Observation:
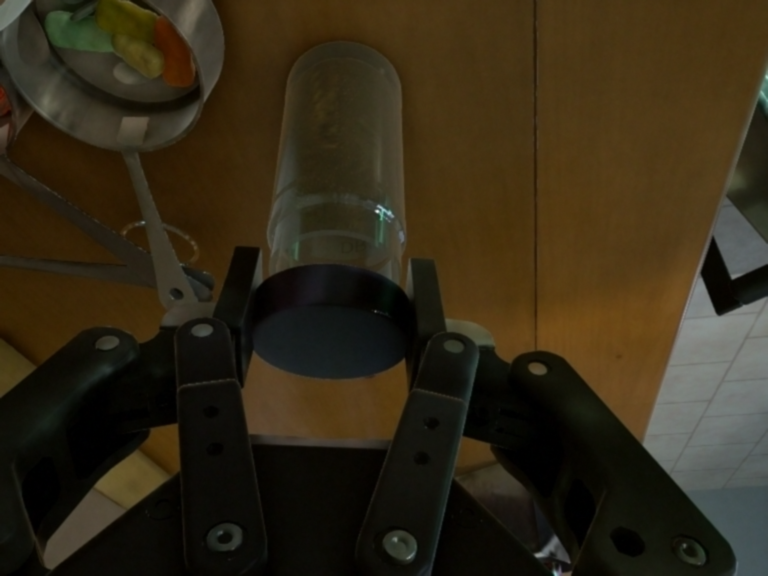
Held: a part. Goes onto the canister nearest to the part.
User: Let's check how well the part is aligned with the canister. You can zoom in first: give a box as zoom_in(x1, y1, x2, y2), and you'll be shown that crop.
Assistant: zoom_in(210, 160, 450, 400)
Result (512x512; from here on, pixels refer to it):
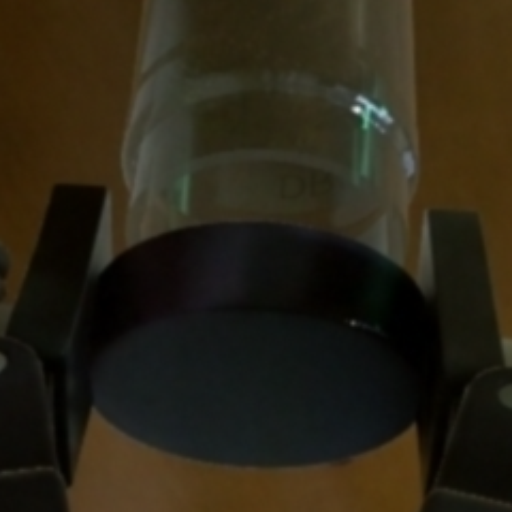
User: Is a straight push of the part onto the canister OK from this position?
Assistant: No. Swing the part's rear end 3 deg toward the camera, pivoting on its leading end. Then guide it straight on.
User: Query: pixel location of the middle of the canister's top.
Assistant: [267, 243]
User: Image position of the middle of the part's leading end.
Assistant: [260, 315]
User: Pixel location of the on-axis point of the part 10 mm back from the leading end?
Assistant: [256, 382]
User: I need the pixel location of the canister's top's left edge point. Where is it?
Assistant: [124, 235]
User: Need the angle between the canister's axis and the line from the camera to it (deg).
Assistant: 52 deg
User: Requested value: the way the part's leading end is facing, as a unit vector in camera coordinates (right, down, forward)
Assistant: [0.01, -0.84, 0.55]
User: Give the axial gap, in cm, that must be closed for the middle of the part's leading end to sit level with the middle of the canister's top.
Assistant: 1.17 cm
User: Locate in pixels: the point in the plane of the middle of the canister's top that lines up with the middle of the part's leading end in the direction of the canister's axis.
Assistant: [264, 245]
